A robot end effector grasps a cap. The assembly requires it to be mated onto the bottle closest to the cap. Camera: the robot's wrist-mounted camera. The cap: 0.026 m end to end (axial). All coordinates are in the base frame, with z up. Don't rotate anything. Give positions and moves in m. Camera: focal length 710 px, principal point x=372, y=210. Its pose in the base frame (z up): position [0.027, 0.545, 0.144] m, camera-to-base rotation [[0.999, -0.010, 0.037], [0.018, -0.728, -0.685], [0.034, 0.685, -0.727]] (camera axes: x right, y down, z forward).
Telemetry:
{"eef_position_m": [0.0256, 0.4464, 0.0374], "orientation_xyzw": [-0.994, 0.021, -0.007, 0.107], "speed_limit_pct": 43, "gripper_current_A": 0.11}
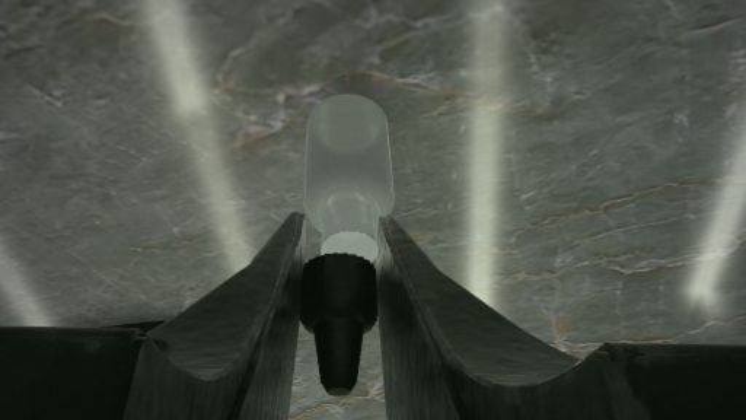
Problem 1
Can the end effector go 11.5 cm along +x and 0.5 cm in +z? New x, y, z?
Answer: [0.1406, 0.4464, 0.0424]
